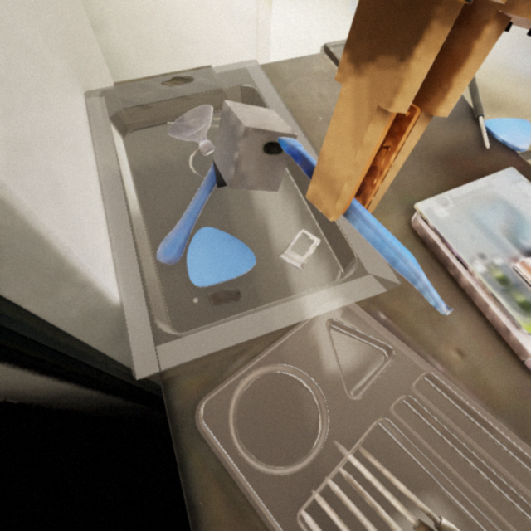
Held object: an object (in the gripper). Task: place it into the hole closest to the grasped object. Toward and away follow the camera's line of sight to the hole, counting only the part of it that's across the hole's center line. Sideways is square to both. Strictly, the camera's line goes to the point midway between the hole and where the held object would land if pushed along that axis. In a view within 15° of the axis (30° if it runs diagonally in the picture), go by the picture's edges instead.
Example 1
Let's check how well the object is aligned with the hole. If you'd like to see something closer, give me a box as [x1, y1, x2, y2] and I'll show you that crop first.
[230, 90, 330, 190]
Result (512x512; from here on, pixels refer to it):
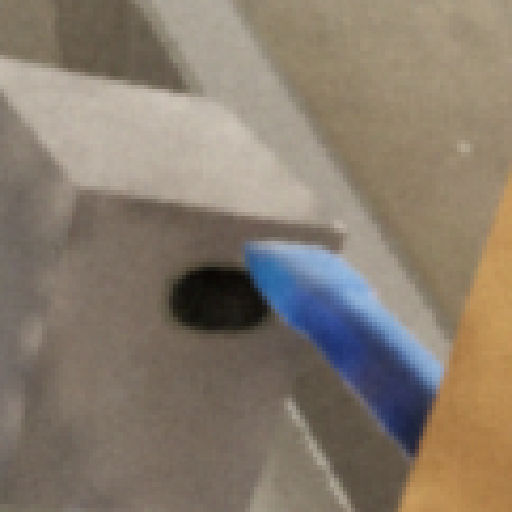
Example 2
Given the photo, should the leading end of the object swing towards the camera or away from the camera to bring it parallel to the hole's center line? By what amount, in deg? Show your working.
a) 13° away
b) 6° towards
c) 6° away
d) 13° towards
Leading end at [277, 249]
10 mm back along its center line: [348, 321]
If it were straight, that would be at [331, 307]
The difference has a component of 24.3 px away from the camera
At about 10.78 px/mm, that's 24.3 / 10.78 = 2.3 mm
Its tail end leans asin(2.3 / 10) = 13° that way, so its leading end points towards the camera
=> a
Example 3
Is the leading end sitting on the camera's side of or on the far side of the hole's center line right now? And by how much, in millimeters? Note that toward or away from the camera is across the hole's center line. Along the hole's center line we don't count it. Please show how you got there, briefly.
Leading end at [277, 249], hole at [222, 300]
Gap along the axis ≈ 7.2 mm
Pushed straight in, it lands at [242, 210]
Its miss has a component of 48.9 px towards the camera
Scale that way ≈ 10.39 px/mm
Offset = 48.9 / 10.39 = 4.7 mm
=> 4.7 mm to the camera's side
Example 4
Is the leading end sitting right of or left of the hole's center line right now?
Right
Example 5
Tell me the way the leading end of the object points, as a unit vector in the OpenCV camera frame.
[-0.51, -0.73, 0.46]
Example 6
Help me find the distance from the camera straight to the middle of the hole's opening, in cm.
14.6 cm
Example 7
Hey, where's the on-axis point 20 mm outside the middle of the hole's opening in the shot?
[321, 419]
